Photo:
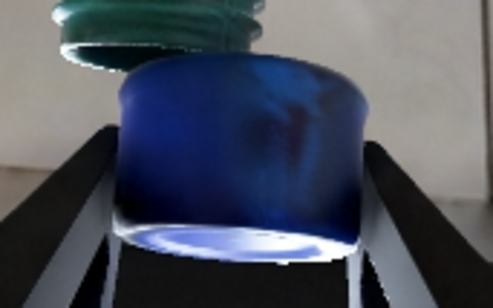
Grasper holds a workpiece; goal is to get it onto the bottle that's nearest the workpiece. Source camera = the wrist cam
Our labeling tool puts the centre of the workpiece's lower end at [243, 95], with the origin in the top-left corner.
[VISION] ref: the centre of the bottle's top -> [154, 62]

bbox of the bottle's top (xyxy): [58, 42, 248, 78]
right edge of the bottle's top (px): [249, 69]
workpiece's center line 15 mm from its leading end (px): [237, 204]
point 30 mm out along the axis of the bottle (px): [132, 286]
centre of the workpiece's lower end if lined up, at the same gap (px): [151, 89]
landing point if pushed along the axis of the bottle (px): [245, 67]
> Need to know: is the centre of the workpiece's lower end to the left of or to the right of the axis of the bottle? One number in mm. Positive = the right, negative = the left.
13.0
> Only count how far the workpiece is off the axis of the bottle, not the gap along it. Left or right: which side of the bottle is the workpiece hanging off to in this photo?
right
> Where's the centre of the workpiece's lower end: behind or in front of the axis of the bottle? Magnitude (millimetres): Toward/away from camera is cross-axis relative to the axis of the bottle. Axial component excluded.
Can't tell exactly from this view: somewhere between 10.0 mm in front and 0.0 mm. I'd look again from closer, or from another side.
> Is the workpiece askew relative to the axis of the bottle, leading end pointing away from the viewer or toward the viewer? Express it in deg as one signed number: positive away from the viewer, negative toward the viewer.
10
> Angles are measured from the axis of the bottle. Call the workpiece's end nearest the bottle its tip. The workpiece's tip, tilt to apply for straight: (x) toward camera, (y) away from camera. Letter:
x
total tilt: 10°
